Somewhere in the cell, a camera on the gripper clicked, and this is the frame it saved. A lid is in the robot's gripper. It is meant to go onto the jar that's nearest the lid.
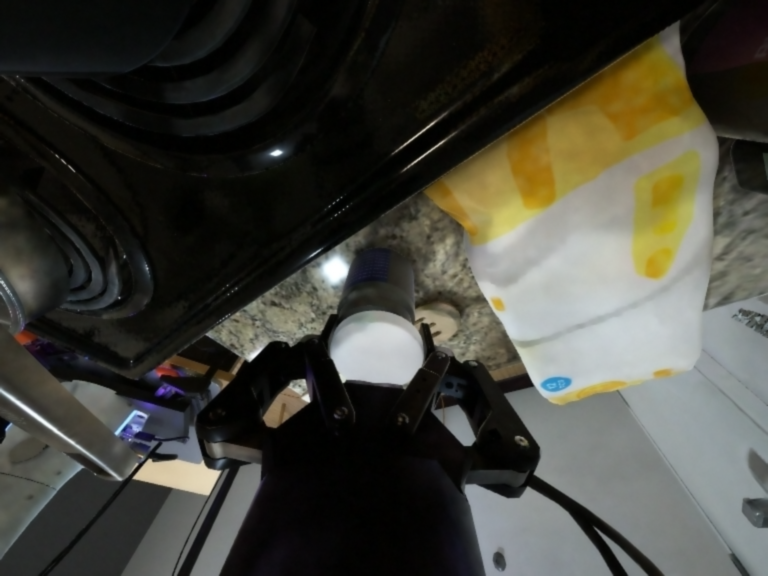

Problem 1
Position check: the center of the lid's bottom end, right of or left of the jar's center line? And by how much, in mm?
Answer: Right, 4.2 mm
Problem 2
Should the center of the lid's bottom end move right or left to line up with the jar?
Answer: Left
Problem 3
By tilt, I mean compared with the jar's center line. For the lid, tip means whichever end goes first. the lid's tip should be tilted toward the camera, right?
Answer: yes
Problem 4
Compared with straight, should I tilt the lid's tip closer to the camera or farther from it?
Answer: Closer to the camera.
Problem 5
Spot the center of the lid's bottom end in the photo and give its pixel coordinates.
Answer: (377, 347)
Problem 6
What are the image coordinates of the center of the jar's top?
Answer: (373, 334)
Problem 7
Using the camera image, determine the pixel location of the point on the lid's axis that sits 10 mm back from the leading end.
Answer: (376, 357)
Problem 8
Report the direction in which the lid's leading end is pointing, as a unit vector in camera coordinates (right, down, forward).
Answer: [0.06, -0.51, 0.86]
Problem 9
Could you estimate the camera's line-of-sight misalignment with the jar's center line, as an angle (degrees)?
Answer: 49.2°
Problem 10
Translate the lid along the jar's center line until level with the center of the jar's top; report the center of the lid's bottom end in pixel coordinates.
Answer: (379, 335)
